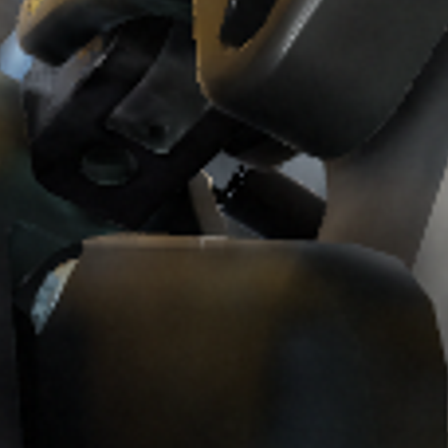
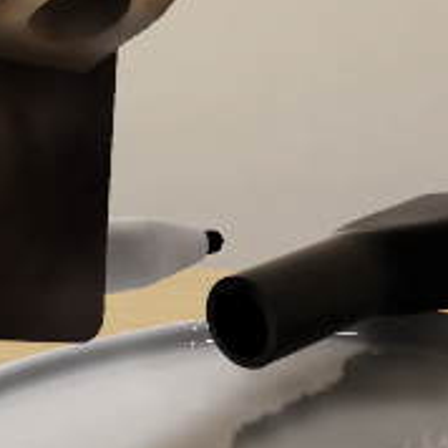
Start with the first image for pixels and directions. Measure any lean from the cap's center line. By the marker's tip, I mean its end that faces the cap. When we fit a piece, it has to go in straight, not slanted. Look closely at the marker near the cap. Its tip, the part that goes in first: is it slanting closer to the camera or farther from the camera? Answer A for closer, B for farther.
B
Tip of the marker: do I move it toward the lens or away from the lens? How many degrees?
Toward the lens, 8°
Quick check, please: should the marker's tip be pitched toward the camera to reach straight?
Yes
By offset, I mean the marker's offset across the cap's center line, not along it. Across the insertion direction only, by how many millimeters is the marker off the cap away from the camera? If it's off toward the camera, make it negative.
-8.2 mm
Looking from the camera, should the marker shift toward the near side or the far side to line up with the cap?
Far side
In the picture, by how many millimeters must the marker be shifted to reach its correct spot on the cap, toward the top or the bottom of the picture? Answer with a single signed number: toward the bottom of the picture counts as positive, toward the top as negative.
-3.0 mm
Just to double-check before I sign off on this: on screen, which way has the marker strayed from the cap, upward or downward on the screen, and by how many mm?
Downward, 3.0 mm
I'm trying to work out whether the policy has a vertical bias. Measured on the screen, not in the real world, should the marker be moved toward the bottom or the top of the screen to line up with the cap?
Top
